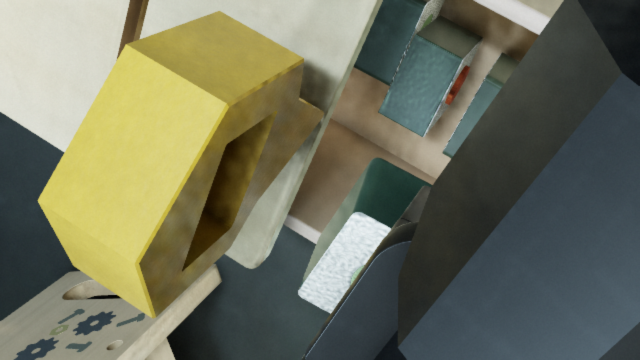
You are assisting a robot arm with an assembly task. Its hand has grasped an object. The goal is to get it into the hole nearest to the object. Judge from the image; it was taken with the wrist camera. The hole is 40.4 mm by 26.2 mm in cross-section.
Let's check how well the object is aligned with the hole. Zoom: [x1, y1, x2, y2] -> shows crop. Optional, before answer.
[130, 20, 450, 340]
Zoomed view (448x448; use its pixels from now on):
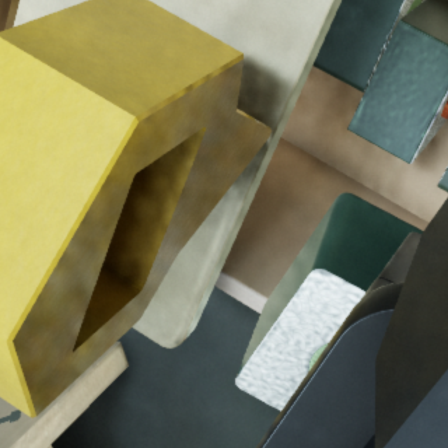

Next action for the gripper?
Tilt the object's rear end 4° toward the bottom of the picture and 13° to the near side, pivoting on its leading end. Roll it 9° clockwise, as seen from its rear end. Move the object 6.1 mm toward the bottom of the picture and 5.0 mm to the near side. Then guide it straight in.

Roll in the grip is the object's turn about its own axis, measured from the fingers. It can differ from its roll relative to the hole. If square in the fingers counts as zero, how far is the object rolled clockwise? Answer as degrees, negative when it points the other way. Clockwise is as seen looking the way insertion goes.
-9

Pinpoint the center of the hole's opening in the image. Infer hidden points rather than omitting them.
x=139, y=239

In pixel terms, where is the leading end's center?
x=284, y=287

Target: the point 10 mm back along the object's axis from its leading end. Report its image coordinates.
x=333, y=312

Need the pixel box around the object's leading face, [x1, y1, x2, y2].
[231, 185, 340, 385]

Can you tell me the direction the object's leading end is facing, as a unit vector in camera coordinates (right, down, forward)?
[-0.89, -0.46, -0.07]

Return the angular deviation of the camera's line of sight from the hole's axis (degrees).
75

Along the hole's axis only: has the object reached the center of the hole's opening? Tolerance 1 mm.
No

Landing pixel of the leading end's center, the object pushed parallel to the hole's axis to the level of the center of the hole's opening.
x=163, y=214
